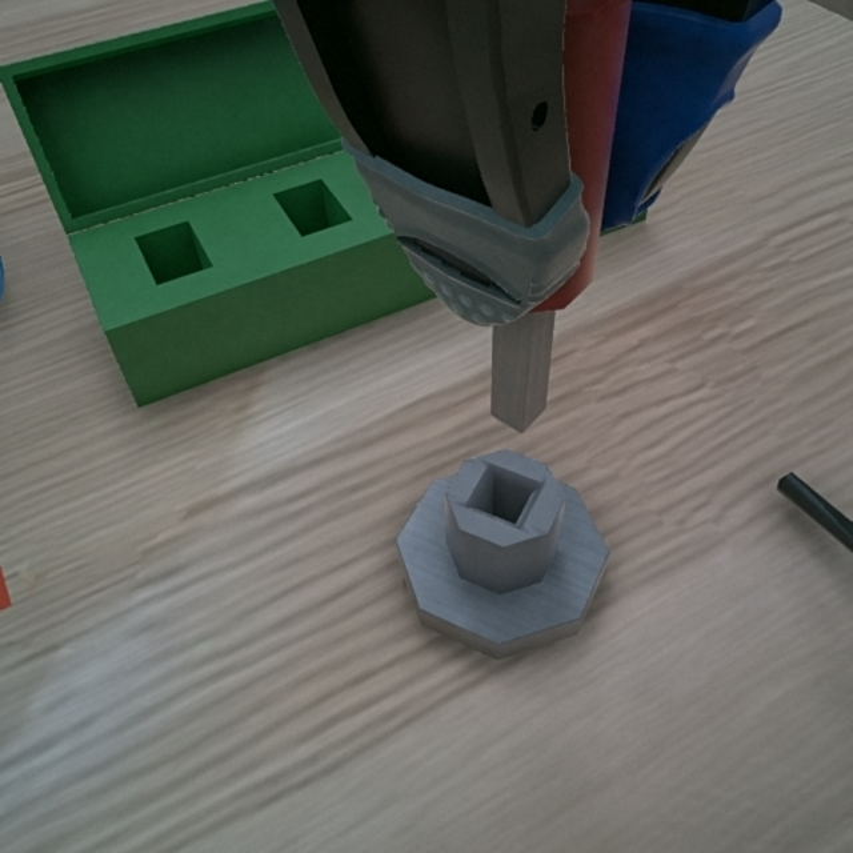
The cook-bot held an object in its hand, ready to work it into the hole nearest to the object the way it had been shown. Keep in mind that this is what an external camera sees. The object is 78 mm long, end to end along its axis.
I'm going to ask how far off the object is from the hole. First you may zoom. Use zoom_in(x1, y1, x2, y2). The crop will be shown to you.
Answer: zoom_in(320, 280, 650, 610)
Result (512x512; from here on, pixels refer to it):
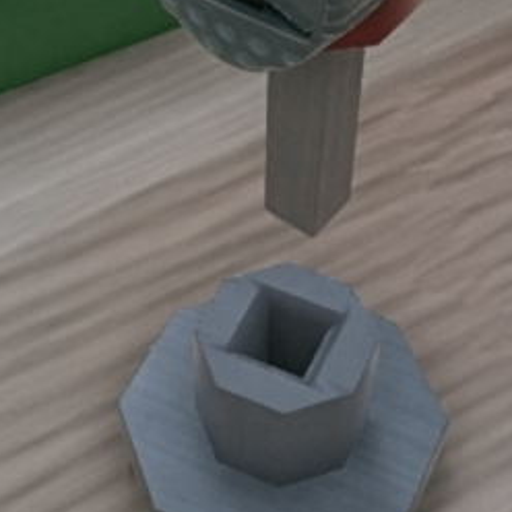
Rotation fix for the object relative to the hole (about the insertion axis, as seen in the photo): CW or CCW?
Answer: CCW
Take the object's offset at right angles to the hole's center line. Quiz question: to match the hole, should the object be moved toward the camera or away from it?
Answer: Away from it
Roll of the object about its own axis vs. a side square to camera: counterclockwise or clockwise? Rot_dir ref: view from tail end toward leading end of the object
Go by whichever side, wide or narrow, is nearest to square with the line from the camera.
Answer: Clockwise
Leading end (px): [306, 213]
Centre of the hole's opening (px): [286, 333]
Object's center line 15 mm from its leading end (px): [311, 126]
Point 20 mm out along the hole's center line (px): [292, 242]
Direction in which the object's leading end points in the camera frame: [0.04, 0.64, 0.76]
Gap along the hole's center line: 27.5 mm
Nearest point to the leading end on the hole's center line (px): [294, 203]
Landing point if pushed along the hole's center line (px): [296, 343]
